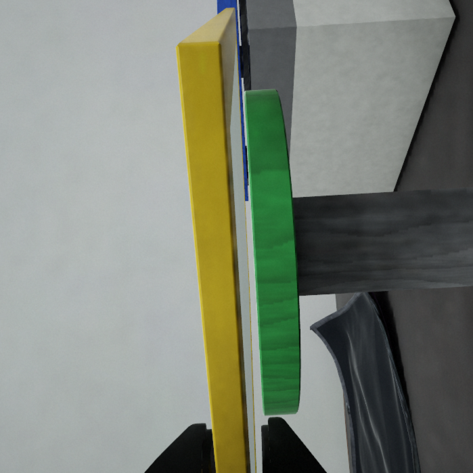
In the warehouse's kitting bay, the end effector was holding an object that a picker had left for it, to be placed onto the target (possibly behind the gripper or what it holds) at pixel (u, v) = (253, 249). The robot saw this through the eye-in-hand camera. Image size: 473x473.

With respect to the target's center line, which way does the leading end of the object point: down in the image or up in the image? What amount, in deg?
Down, 1 degree
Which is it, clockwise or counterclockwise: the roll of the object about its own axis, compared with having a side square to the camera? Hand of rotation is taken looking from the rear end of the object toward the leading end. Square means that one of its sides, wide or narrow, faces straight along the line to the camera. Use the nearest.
Clockwise
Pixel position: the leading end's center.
(245, 255)
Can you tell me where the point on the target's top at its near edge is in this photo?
(253, 248)
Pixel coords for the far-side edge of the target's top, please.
(252, 250)
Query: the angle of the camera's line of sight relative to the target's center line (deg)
90 degrees
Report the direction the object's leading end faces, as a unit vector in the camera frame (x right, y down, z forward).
[1.00, -0.05, -0.01]
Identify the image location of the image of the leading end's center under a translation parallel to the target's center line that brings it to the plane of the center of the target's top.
(253, 254)
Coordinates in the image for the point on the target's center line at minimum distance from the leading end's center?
(245, 250)
